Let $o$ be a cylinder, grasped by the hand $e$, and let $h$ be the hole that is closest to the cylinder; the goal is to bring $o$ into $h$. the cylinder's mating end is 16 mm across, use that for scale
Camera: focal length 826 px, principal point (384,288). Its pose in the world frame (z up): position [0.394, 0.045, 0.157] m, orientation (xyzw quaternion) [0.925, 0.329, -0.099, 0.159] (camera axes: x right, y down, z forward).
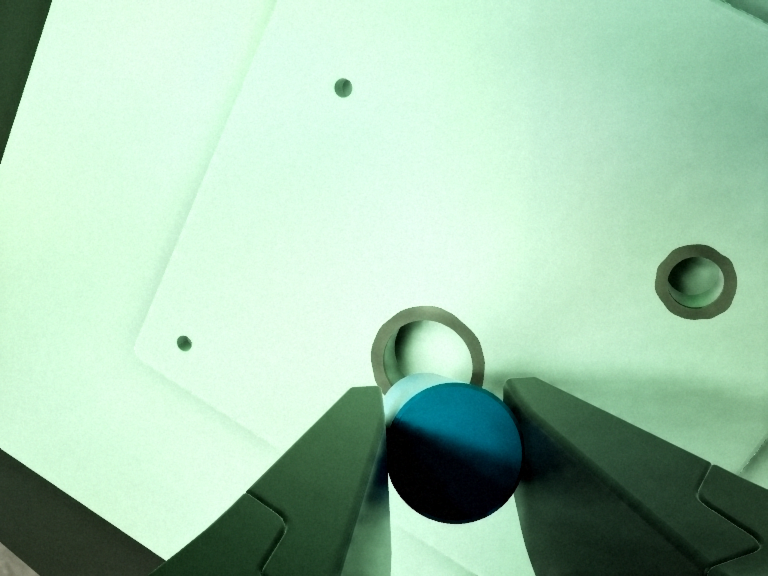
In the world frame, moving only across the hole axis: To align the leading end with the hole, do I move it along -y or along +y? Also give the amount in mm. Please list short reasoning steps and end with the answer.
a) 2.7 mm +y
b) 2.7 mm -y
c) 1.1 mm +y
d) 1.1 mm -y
Move right ≈ -2.8 mm, along [0.80, 0.60, 0.00]
Move toward the bottom of the picture ≈ -5.5 mm, along [0.60, -0.80, 0.00]
y: -2.8 × 0.6 + -5.5 × -0.8 = 2.7 mm
So: a
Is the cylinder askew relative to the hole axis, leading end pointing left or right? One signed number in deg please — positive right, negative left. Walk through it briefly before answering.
Leading end at (425,419)
30 mm back along its center line: (440,435)
If it were straight, that would be at (372,500)
The difference has a component of 61.9 px right
At about 7.07 px/mm, that's 61.9 / 7.07 = 8.8 mm
Its rear end leans asin(8.8 / 30) = 17° that way, so its leading end points left
So: -17
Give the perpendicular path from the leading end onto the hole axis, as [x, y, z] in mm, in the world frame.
[-5.6, 2.7, 0.0]
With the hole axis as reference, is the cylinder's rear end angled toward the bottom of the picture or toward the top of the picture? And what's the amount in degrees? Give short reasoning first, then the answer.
Leading end at (425,419)
30 mm back along its center line: (440,435)
If it were straight, that would be at (372,500)
The difference has a component of 64.1 px toward the top of the picture
At about 6.67 px/mm, that's 64.1 / 6.67 = 9.6 mm
Its rear end leans asin(9.6 / 30) = 19° that way, so its leading end points toward the bottom of the picture
So: up, 19°
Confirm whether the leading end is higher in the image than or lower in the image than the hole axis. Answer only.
lower
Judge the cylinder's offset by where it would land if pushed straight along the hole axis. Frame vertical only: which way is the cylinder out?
Toward the bottom
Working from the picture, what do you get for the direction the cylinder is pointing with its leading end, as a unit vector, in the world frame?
[-0.04, -0.43, -0.90]
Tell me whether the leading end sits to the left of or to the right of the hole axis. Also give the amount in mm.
right, 2.8 mm
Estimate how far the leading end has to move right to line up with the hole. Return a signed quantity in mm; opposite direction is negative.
-2.8
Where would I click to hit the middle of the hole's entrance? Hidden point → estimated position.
(426,364)
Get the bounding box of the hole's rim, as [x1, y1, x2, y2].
[382, 320, 472, 407]
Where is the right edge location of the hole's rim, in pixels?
(472,369)
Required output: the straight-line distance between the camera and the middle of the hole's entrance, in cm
15.5 cm
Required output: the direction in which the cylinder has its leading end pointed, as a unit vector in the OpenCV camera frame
[-0.02, 0.08, 1.00]
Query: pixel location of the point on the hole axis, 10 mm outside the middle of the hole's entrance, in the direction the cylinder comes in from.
(413,382)
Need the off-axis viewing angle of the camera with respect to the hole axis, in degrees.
23°
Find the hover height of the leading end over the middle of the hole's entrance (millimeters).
12.3 mm
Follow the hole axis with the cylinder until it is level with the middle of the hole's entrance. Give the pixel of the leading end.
(441,394)
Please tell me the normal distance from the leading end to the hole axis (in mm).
6.2 mm
